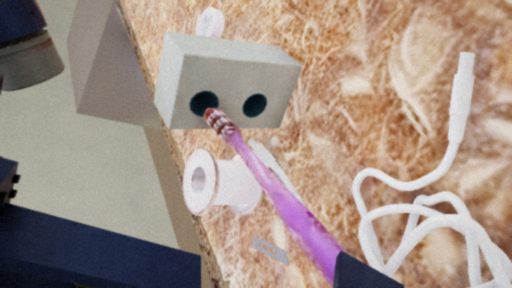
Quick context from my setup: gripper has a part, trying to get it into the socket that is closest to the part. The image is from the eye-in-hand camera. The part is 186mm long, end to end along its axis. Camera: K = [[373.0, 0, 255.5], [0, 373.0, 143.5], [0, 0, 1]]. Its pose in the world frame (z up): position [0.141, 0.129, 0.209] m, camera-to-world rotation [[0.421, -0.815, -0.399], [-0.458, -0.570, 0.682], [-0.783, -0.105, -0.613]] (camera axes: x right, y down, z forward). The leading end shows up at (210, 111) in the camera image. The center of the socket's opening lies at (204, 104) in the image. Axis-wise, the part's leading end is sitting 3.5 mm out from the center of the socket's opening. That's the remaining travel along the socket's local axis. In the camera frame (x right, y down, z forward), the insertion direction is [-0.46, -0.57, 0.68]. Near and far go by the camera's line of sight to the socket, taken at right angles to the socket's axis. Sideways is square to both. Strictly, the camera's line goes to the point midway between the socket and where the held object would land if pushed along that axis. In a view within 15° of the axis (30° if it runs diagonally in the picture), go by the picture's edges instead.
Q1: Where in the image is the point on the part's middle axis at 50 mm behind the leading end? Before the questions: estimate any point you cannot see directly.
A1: (248, 157)

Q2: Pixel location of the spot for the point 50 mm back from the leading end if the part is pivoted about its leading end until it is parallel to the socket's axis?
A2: (244, 157)

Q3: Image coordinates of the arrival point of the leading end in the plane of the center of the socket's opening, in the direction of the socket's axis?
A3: (208, 108)

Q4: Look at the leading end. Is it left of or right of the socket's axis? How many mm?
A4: right, 0.3 mm

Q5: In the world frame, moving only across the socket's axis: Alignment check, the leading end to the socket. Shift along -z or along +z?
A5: +z

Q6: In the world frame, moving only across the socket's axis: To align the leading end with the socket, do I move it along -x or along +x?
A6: +x

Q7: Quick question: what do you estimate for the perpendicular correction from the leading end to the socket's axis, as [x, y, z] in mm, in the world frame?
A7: [2.6, 0.0, 4.1]

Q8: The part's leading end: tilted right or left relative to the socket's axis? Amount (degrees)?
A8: left, 2.3°

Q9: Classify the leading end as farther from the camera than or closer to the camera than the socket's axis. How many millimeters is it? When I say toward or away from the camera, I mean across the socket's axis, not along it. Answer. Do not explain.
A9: farther, 4.8 mm

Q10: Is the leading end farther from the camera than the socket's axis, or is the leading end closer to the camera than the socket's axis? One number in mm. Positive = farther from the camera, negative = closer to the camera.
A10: 4.8

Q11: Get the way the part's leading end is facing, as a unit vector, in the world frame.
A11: [-0.01, 1.00, 0.06]

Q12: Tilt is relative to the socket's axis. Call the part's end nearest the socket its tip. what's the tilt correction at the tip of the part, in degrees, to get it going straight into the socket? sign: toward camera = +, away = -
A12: -2.5°

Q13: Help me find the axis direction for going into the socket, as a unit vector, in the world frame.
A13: [0.00, 1.00, 0.00]
